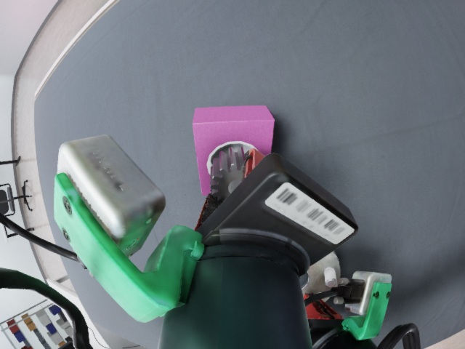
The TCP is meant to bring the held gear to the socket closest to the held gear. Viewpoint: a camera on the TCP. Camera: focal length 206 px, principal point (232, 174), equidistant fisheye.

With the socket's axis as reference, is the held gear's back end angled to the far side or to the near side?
near side
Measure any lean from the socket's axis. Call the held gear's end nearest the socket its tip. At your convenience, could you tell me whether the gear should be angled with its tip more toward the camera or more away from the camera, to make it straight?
Toward
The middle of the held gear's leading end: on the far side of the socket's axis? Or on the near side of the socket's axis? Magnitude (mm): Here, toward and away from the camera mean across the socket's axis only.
near side, 6 mm
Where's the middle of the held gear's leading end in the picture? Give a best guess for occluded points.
(236, 168)
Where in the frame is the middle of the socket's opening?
(234, 165)
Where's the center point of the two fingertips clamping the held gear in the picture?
(238, 174)
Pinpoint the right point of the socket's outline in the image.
(259, 161)
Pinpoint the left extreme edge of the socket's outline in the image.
(209, 169)
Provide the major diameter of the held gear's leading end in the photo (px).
50 px
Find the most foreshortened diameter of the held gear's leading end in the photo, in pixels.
42 px
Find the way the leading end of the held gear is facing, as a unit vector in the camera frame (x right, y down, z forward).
[-0.07, -0.58, 0.81]
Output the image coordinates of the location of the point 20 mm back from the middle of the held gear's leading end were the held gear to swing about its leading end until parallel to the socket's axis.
(238, 184)
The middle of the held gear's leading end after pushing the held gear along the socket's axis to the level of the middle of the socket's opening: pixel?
(234, 159)
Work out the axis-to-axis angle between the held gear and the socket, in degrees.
4 degrees
